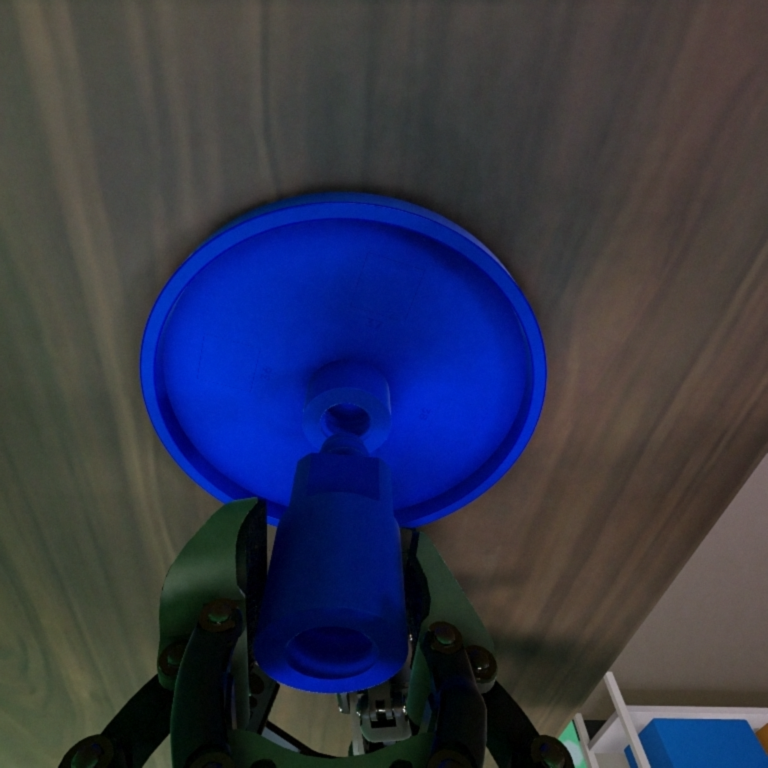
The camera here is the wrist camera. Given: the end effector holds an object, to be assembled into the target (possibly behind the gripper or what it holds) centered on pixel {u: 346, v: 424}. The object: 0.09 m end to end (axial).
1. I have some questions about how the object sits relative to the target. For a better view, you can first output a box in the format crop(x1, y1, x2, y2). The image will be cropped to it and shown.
crop(190, 310, 510, 630)
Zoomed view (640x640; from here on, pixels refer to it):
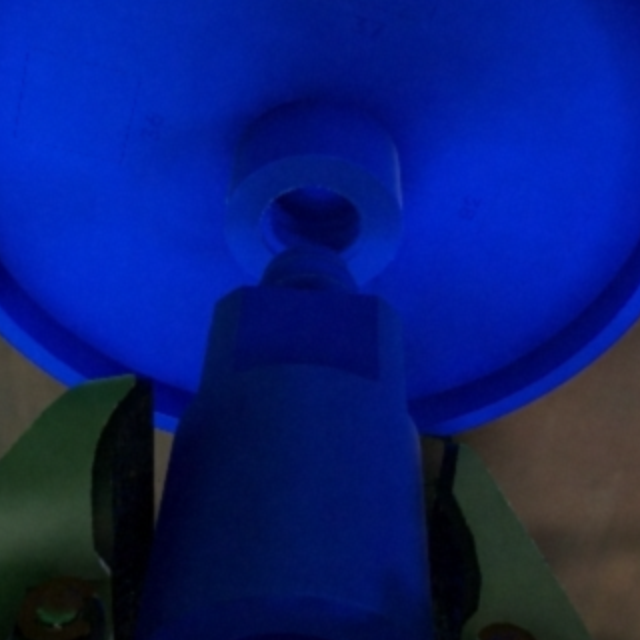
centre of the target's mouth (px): (313, 229)
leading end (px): (309, 272)
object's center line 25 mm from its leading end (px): (303, 353)
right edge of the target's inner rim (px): (366, 232)
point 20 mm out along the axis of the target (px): (310, 285)
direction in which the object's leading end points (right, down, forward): [-0.03, -0.53, 0.85]
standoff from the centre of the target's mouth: 24 mm
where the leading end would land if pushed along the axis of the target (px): (312, 204)
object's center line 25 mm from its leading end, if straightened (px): (304, 356)
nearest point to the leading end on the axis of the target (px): (310, 298)
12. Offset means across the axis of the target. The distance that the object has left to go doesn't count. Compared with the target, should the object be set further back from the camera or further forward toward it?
Further back
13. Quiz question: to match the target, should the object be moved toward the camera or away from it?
Away from it
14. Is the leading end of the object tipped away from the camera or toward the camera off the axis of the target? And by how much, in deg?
1.8° away
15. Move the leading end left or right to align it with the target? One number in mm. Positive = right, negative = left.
1
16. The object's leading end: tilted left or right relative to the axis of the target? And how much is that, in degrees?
0.5° right
